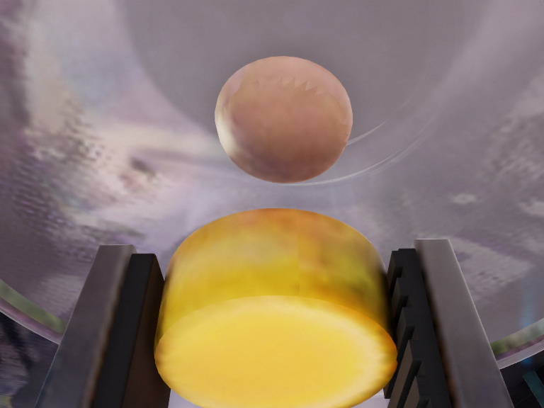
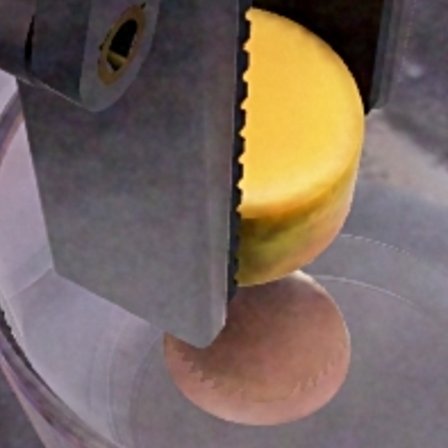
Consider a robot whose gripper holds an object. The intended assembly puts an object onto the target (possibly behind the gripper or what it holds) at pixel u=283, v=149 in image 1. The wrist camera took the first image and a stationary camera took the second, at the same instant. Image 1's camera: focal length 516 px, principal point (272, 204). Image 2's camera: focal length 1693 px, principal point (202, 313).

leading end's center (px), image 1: (275, 281)
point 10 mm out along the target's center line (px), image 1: (282, 192)
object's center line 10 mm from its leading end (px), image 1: (273, 340)
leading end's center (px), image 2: (223, 179)
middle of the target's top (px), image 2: (257, 313)
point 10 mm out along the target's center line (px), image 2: (259, 266)
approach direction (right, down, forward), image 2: [0.00, 0.59, 0.81]
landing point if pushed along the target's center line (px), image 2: (222, 291)
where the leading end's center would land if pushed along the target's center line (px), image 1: (280, 173)

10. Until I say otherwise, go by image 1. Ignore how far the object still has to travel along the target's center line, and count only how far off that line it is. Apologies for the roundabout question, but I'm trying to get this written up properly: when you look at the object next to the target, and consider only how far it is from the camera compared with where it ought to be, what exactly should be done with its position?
Move it closer to the camera

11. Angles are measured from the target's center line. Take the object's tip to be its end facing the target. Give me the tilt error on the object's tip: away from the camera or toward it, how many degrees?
Away from the camera, 6°

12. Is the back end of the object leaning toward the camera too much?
Yes
